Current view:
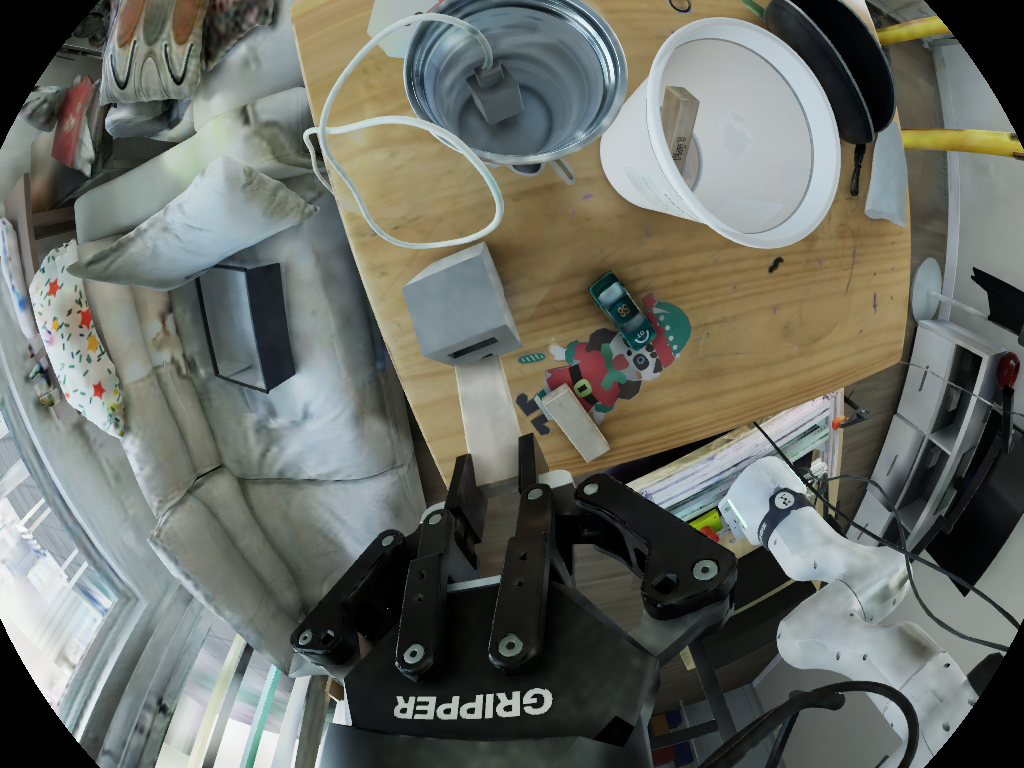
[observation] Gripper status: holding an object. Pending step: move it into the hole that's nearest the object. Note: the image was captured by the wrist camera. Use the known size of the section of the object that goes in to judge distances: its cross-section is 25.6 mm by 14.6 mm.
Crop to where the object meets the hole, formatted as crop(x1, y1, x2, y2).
crop(340, 300, 610, 570)
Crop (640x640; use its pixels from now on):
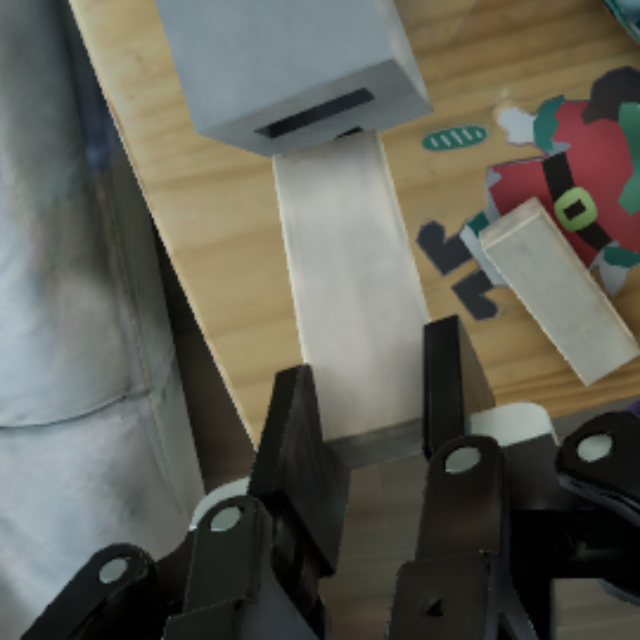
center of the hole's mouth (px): [316, 114]
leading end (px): [330, 161]
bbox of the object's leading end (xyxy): [270, 125, 388, 195]
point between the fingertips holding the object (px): [385, 385]
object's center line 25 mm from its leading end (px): [347, 240]
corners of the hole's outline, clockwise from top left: [252, 131], [364, 87], [376, 98], [272, 139]
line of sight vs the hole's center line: 78 degrees
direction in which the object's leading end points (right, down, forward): [-0.20, -0.72, 0.67]
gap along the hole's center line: 9 mm
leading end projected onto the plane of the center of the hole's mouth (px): [318, 125]
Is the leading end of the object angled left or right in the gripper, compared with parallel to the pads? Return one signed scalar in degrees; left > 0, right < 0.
4
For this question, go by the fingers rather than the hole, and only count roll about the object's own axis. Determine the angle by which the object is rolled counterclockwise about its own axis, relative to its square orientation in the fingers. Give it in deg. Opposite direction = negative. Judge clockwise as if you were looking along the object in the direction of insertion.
-11
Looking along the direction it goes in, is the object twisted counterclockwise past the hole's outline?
No.
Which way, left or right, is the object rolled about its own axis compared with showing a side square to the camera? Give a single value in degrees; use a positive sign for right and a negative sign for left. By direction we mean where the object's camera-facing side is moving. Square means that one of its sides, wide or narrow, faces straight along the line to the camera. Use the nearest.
-4
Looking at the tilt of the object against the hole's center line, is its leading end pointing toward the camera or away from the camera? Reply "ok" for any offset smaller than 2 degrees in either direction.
away
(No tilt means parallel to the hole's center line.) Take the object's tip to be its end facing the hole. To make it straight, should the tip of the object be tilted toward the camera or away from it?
The tip should be tilted 37° toward the camera.
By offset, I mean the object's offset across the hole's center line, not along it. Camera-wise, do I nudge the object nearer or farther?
nearer
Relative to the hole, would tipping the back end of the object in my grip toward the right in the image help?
Yes
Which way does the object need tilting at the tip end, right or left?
Left
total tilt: 37 degrees
